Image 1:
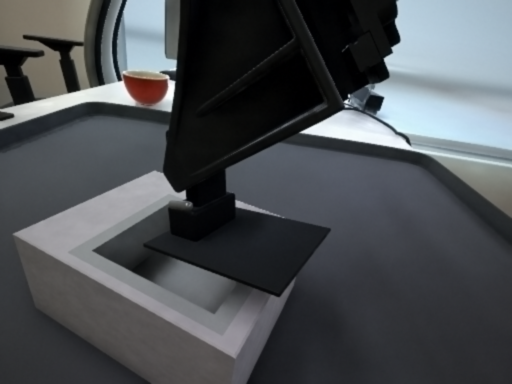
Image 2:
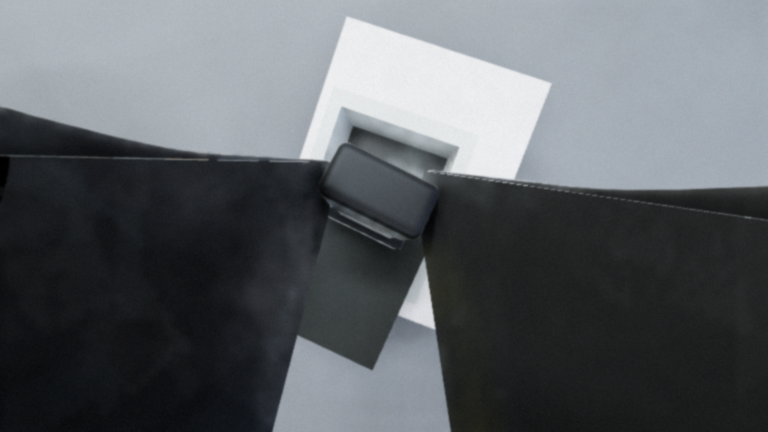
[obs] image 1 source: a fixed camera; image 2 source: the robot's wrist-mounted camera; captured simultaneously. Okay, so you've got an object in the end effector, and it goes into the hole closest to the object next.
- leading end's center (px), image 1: (241, 238)
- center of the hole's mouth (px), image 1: (188, 244)
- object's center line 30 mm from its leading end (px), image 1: (240, 180)
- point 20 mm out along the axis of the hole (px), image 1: (189, 214)
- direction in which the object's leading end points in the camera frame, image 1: [0.00, 0.95, 0.32]
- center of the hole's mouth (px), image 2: (375, 196)
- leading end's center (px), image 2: (346, 261)
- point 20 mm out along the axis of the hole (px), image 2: (370, 194)
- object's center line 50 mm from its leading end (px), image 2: (334, 276)
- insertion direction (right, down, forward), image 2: [0.07, -0.05, 1.00]
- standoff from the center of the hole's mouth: 18 mm
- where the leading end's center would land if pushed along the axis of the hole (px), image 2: (354, 253)
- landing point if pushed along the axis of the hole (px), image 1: (237, 266)
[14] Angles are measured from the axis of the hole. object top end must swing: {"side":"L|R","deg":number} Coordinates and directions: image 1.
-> {"side":"R","deg":7.2}
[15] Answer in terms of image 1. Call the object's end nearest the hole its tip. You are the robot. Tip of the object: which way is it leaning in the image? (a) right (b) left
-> a
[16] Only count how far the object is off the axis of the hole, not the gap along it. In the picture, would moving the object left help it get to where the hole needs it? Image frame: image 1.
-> Yes
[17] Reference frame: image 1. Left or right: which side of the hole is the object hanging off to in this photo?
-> right
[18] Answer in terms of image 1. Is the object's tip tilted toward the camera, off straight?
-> Yes.
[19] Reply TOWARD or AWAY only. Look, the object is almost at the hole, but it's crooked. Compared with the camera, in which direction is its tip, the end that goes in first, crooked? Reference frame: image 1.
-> TOWARD
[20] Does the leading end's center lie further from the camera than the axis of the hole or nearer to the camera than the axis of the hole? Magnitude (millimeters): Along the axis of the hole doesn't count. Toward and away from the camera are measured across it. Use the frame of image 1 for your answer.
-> nearer, 15 mm
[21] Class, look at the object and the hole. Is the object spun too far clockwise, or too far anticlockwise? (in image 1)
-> clockwise
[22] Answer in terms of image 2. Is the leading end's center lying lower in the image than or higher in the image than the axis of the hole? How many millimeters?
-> lower, 29 mm
